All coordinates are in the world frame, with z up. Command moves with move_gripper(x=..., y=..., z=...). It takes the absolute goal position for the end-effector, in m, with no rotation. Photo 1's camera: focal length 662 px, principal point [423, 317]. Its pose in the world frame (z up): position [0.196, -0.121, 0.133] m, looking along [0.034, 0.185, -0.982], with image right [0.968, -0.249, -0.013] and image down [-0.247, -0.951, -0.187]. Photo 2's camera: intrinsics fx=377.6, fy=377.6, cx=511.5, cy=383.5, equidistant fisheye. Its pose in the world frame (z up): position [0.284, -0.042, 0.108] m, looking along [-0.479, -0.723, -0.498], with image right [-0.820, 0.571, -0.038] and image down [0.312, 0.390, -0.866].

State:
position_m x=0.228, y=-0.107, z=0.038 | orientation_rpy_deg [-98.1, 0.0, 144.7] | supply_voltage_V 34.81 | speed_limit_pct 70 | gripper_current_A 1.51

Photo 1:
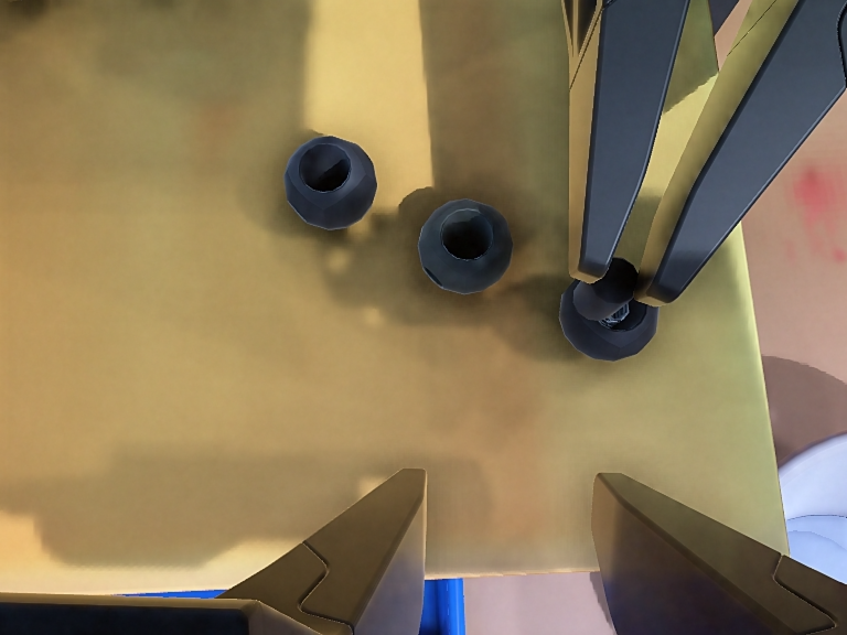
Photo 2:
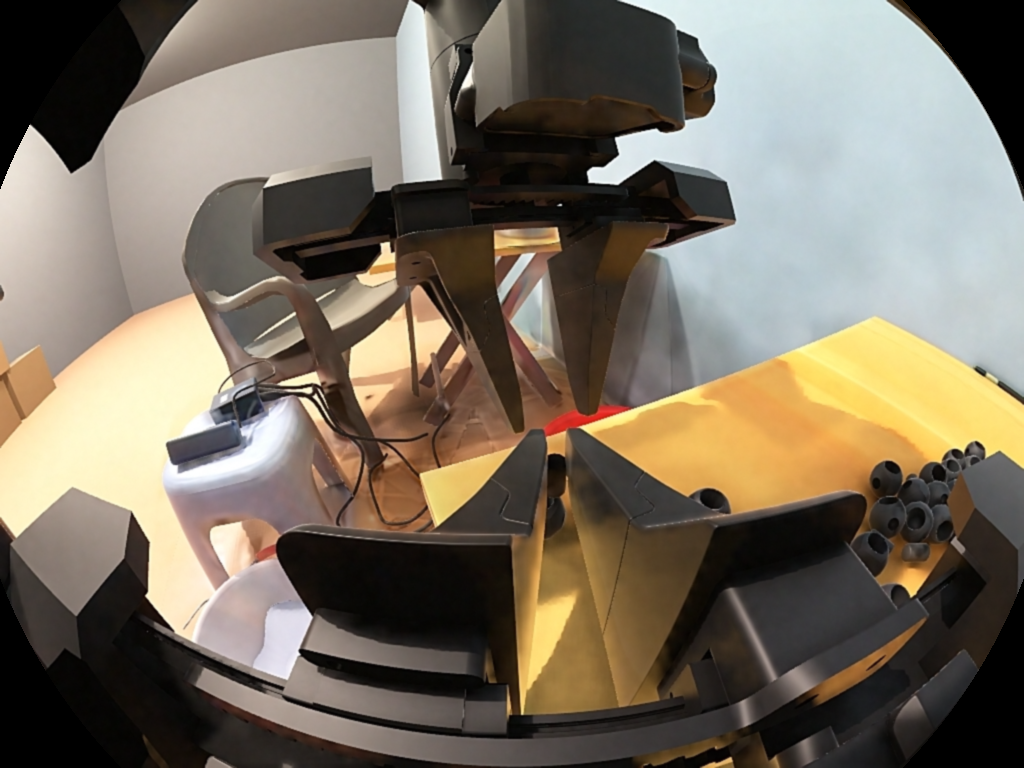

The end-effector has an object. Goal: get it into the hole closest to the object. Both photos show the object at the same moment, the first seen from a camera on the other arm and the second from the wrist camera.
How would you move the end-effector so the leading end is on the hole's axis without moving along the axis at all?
move_gripper(x=0.233, y=-0.109, z=0.038)
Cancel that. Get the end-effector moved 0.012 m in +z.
move_gripper(x=0.228, y=-0.107, z=0.050)
